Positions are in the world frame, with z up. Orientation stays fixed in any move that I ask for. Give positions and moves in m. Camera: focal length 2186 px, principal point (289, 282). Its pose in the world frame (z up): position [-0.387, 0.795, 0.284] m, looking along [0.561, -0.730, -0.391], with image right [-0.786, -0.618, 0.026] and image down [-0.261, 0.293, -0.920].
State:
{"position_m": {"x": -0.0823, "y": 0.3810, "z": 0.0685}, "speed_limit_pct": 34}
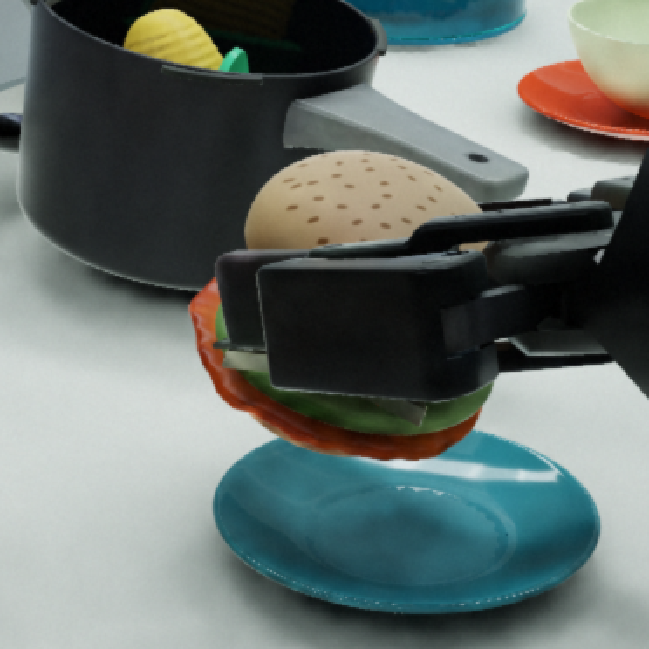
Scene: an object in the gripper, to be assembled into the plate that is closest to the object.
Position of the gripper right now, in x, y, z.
{"x": -0.0823, "y": 0.3810, "z": 0.0685}
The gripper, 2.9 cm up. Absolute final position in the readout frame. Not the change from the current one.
{"x": -0.0823, "y": 0.3810, "z": 0.0975}
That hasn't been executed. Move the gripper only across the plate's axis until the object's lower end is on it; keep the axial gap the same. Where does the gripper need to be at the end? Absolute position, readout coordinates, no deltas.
{"x": -0.1118, "y": 0.3812, "z": 0.0685}
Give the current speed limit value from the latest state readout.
34%
